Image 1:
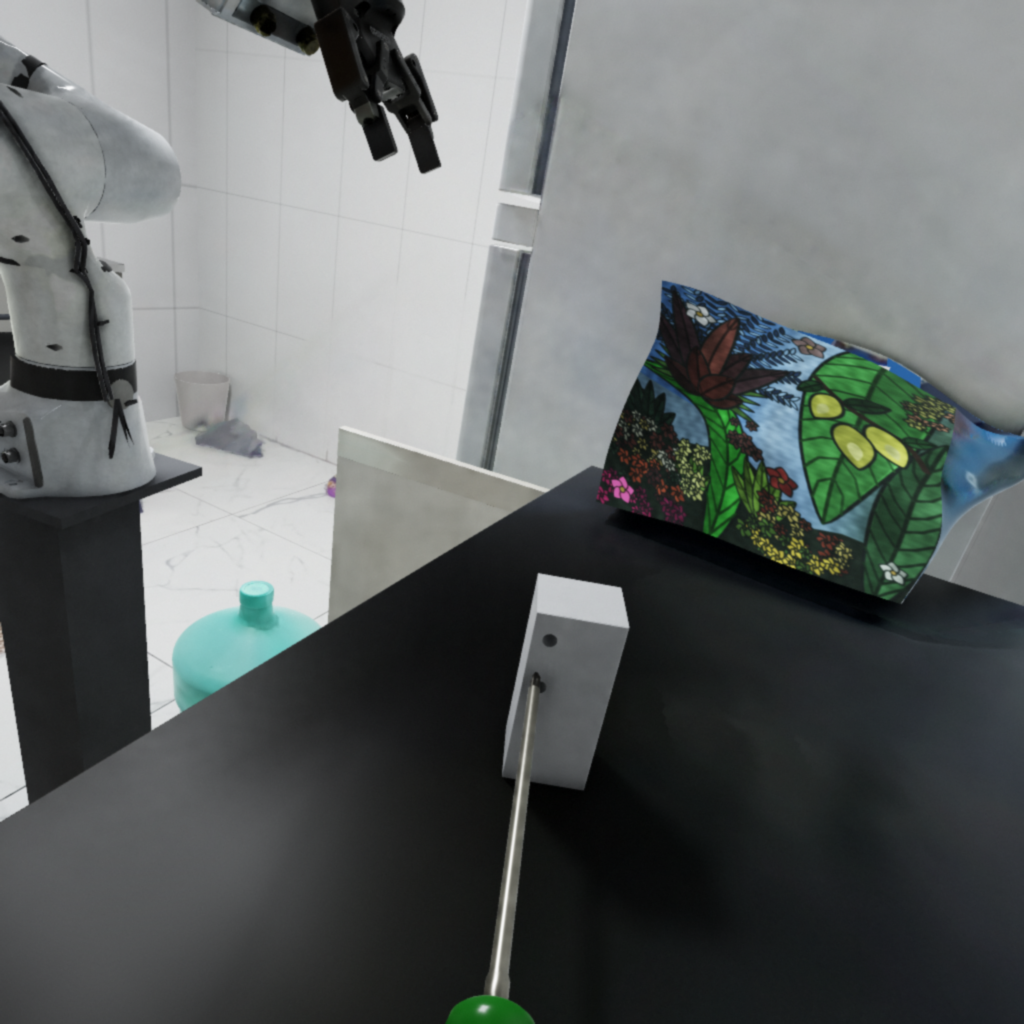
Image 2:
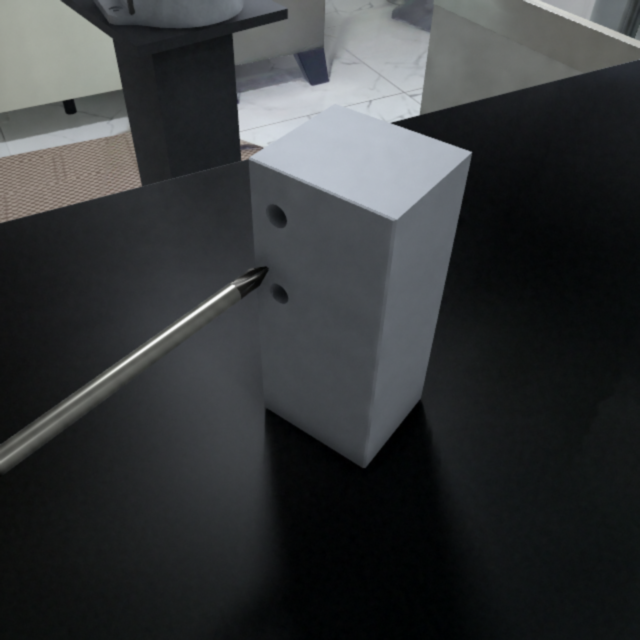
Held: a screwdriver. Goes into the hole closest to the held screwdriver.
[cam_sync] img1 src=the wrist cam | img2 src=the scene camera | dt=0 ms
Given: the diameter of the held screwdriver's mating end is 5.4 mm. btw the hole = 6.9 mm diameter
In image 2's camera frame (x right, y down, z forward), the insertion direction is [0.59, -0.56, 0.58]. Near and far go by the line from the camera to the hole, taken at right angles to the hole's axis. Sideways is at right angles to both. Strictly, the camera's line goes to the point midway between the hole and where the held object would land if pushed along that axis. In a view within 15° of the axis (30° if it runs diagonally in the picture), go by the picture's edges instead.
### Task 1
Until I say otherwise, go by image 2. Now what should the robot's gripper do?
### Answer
Tilt the screwdriver's back end 3° down in the image and 2° closer to the camera, pivoting on its leading end. Move the screwdriver 7.5 mm down in the image and 5.0 mm farther from the camera. Then guide it straight in.
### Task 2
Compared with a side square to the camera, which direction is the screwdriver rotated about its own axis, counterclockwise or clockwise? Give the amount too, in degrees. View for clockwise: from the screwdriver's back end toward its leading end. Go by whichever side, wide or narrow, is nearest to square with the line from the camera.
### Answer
35° counterclockwise
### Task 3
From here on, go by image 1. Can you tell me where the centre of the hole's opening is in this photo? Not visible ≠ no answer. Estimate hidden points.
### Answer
(539, 687)
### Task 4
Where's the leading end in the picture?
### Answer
(536, 672)
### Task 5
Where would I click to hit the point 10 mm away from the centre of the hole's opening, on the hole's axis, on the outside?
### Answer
(538, 700)
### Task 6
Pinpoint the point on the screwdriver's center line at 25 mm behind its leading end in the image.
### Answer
(531, 707)
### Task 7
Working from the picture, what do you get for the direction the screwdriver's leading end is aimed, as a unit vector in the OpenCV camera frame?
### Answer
[0.11, -0.38, 0.92]
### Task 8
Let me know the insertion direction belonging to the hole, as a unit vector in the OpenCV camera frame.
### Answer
[0.05, -0.39, 0.92]
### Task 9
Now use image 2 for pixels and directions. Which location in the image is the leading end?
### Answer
(267, 268)
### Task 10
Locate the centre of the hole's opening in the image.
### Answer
(278, 293)
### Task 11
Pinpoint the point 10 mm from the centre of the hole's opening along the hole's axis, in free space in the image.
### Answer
(256, 312)
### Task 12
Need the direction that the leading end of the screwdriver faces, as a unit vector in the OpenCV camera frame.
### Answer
[0.64, -0.53, 0.56]
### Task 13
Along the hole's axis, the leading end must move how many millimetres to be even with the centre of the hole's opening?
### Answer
1.0 mm
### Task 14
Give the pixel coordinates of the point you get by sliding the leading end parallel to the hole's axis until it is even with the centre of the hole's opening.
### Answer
(269, 266)
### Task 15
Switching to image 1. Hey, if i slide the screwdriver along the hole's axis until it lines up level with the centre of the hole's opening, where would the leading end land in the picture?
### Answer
(536, 671)
